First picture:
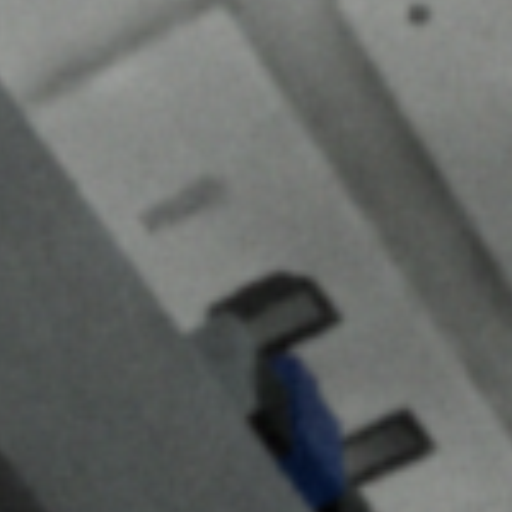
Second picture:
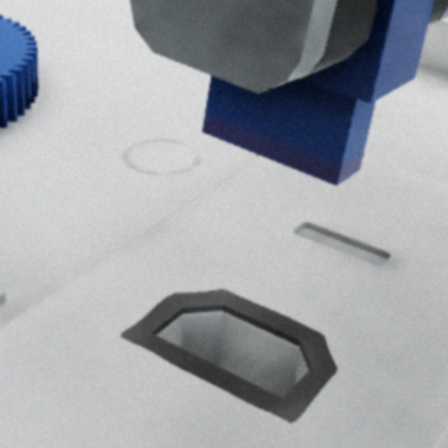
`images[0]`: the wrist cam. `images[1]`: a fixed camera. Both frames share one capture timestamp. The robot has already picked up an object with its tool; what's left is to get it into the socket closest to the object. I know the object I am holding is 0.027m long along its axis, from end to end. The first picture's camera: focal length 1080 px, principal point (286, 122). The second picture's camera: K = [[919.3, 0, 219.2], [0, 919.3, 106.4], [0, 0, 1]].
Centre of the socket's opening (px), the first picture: (266, 319)
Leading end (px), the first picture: (260, 390)
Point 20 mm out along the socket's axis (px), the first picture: (263, 391)
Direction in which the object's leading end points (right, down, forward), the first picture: [0.01, -0.30, 0.95]
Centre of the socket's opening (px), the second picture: (237, 342)
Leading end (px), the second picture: (283, 148)
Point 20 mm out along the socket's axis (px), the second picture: (247, 196)
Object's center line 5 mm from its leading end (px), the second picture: (292, 106)
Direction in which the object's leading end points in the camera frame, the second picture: [-0.16, 0.92, 0.35]
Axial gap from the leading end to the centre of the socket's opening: 25 mm
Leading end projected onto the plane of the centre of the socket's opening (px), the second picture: (268, 332)
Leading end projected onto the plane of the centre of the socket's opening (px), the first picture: (263, 299)
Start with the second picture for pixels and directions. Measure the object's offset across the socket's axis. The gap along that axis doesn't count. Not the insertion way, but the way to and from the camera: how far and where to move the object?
2 mm closer to the camera
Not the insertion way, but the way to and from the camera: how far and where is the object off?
2 mm too far from the camera
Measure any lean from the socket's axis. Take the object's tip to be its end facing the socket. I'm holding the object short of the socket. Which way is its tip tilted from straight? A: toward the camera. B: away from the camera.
A
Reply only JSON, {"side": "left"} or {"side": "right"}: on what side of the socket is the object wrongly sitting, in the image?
{"side": "right"}
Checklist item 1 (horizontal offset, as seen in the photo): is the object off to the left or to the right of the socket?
Right
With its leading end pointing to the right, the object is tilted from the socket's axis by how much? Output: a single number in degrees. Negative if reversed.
-6
